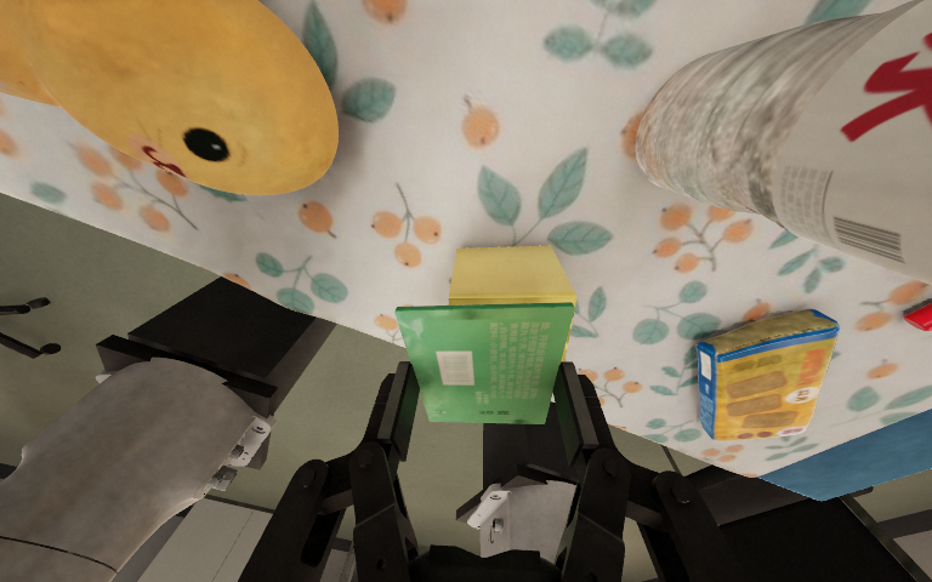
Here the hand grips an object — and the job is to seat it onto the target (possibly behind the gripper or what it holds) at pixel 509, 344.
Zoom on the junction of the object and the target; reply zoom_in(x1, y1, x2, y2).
zoom_in(330, 190, 710, 570)
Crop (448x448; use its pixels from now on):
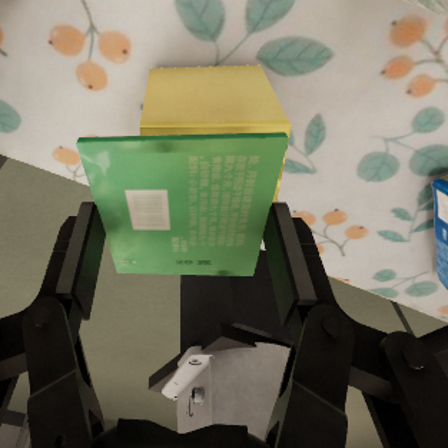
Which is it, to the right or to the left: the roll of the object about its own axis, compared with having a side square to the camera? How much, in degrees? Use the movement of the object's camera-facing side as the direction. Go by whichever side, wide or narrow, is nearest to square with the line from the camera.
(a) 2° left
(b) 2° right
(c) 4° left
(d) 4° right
a
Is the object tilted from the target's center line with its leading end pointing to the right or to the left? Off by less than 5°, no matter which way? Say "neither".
neither
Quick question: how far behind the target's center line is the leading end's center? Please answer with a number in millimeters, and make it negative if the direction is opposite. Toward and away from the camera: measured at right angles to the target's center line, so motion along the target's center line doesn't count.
-13
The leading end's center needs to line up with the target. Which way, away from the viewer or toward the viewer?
away
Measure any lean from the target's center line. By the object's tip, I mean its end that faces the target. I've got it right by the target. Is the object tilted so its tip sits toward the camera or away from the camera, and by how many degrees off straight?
Tip toward the camera, 7°
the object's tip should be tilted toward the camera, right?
no
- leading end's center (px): [181, 216]
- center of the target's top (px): [211, 182]
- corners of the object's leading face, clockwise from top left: [75, 134], [286, 131], [252, 270], [118, 267]
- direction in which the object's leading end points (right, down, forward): [0.05, -0.64, 0.76]
